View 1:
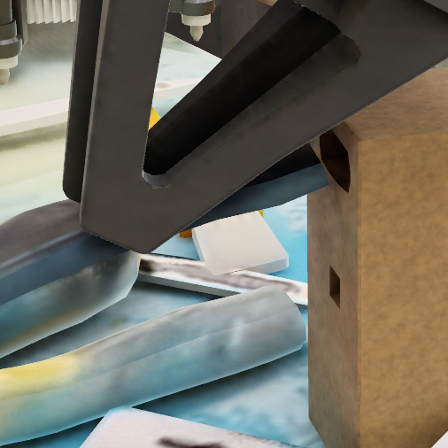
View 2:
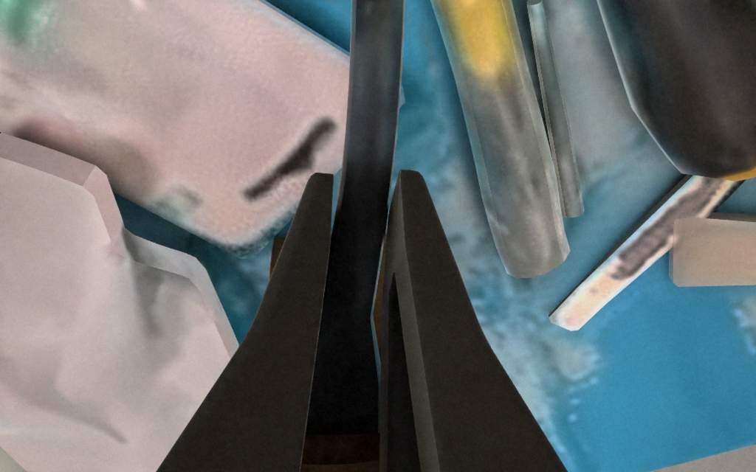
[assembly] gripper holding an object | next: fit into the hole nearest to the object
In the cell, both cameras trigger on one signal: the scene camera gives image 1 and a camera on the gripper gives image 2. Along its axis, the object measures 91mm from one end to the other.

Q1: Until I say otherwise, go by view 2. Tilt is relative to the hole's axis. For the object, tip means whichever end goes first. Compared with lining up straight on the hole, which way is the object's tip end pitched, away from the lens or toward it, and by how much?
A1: Toward the lens, 19.9°

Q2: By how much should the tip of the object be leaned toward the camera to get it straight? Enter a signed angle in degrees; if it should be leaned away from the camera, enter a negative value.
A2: -19.9°

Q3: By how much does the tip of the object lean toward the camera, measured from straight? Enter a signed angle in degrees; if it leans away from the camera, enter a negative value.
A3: 19.9°

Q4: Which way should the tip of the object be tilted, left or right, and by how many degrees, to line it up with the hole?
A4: Right, 5.4 degrees

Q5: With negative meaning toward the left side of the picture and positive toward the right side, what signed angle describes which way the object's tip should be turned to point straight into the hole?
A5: +5.4°

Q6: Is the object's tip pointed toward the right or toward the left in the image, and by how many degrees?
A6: Toward the left, 5.4°
